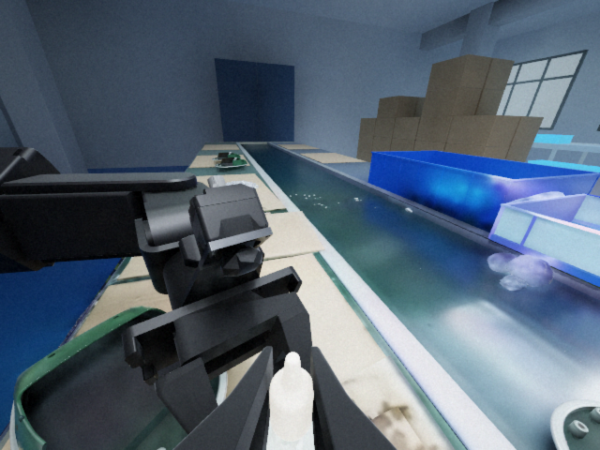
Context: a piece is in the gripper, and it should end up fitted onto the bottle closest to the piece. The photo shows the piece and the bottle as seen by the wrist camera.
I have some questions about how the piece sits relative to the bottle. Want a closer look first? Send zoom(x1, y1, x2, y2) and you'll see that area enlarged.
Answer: zoom(220, 310, 360, 450)
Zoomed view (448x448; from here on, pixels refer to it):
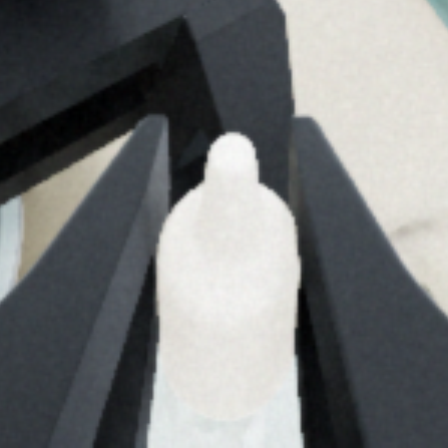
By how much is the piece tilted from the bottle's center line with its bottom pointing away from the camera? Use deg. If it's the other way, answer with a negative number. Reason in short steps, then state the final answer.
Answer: Bottom at (227, 331)
30 mm back along its center line: (224, 182)
If it were straight, that would be at (228, 173)
The difference has a component of 8.4 px closer to the camera
At about 9.18 px/mm, that's 8.4 / 9.18 = 0.9 mm
Its back end leans asin(0.9 / 30) = 2° that way, so its bottom points farther from the camera
=> 2
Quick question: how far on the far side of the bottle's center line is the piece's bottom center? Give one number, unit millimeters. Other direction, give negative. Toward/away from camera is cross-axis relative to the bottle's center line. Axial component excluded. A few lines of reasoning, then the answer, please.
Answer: Bottom at (227, 331), bottle at (213, 381)
Gap along the axis ≈ 7.5 mm
Pushed straight on, it lands at (227, 364)
Its miss has a component of 16.7 px farther from the camera
Scale that way ≈ 9.61 px/mm
Offset = 16.7 / 9.61 = 1.7 mm
=> 1.7
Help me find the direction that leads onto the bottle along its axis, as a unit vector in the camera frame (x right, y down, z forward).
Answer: [-0.02, 0.91, 0.41]
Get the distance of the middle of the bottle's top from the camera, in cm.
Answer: 12.4 cm
